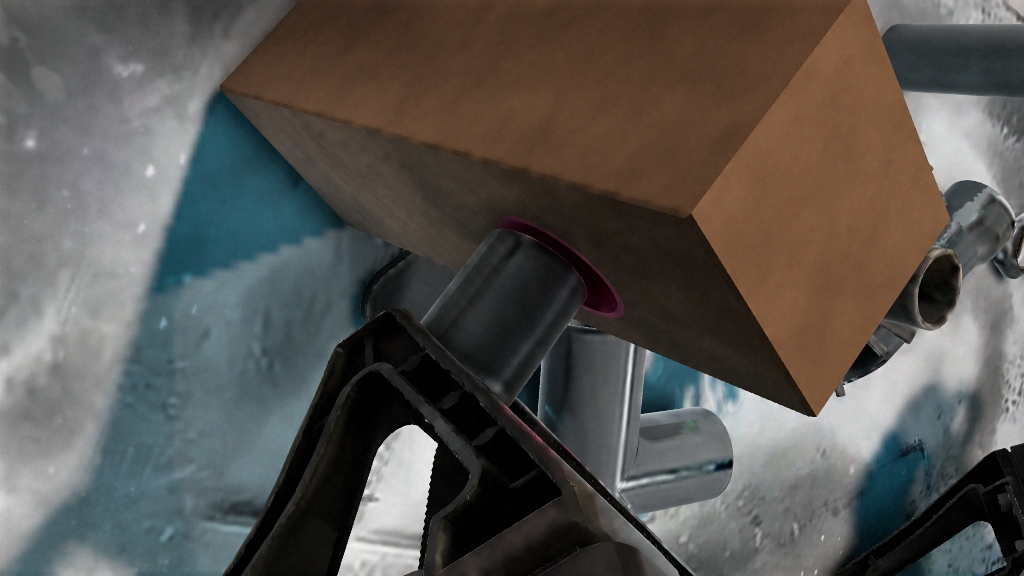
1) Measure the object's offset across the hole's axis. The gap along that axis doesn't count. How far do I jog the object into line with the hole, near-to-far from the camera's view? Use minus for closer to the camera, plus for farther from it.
-2.6 mm
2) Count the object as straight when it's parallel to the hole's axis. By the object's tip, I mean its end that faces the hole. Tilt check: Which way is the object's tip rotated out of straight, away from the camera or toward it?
The tip is rotated 5° away from the camera.
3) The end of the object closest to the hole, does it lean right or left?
It leans left.
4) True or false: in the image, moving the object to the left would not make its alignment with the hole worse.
False
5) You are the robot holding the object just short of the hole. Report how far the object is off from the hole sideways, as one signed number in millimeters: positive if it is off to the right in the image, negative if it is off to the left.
-3.1 mm
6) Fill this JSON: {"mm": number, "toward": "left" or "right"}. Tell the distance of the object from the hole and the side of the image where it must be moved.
{"mm": 3.1, "toward": "right"}
